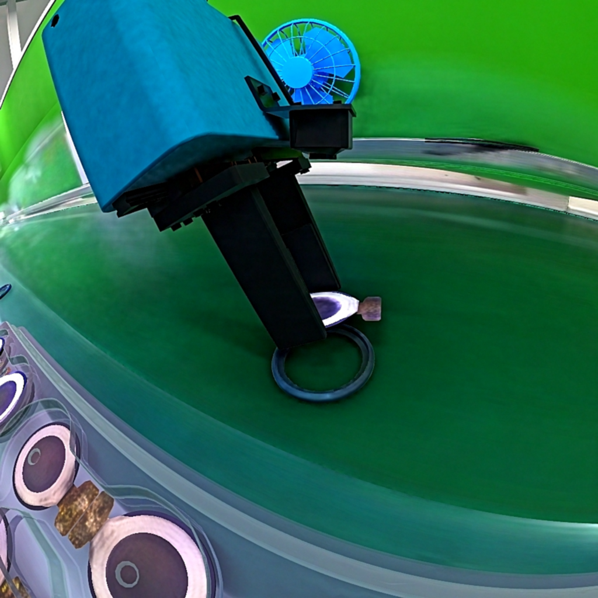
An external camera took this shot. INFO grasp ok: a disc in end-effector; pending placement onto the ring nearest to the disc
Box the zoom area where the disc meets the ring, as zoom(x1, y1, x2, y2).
zoom(200, 250, 430, 480)
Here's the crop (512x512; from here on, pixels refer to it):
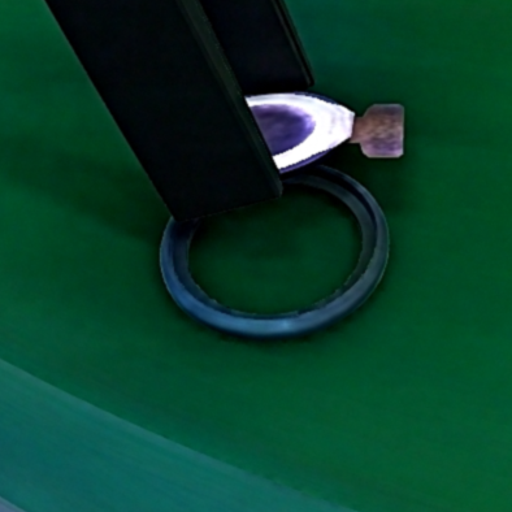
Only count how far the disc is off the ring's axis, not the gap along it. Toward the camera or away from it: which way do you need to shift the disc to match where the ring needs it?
Toward
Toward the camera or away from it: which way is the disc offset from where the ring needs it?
Away
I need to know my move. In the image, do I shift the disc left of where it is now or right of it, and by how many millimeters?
Left of it, 6 mm
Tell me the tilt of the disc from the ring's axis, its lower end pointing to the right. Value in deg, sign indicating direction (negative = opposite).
2
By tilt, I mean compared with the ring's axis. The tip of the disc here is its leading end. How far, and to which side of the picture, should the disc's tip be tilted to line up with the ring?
2° to the left
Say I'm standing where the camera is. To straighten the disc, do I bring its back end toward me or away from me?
Toward
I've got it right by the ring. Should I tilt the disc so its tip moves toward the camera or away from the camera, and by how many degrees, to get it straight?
Tip away from the camera, 12°
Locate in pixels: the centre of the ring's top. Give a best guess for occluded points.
(272, 233)
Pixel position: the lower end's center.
(285, 139)
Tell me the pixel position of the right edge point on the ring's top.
(386, 217)
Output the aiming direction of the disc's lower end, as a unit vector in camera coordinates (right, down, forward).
[0.19, 0.90, 0.40]
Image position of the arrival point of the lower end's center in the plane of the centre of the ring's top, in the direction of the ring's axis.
(288, 163)
